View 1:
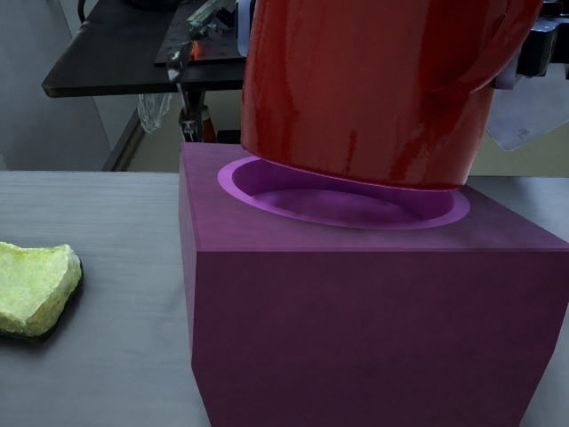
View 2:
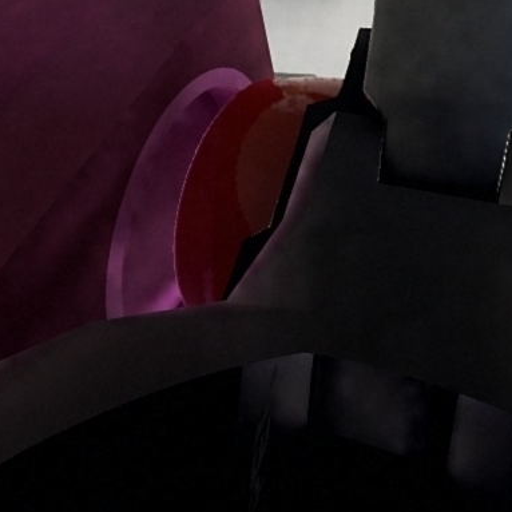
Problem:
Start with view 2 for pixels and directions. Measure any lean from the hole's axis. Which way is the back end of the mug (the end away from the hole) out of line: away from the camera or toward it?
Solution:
Toward it

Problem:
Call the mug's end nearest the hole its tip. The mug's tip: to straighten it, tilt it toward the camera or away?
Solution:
Toward, by 8°.

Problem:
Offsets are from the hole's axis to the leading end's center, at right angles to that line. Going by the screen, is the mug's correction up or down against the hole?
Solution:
The correction is down on the screen.

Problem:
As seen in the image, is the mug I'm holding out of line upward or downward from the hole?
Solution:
upward

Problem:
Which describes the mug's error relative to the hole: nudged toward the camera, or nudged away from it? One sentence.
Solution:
It's nudged away from the camera.

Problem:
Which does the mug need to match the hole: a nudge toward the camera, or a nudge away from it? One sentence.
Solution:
It needs a nudge toward the camera.

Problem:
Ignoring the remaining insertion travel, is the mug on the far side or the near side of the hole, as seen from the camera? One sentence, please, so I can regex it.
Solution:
It is on the far side.

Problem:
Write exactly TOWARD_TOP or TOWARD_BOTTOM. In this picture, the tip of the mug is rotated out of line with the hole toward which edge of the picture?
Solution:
TOWARD_TOP

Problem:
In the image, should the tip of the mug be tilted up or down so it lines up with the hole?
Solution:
down

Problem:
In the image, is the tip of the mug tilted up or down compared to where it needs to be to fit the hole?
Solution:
up
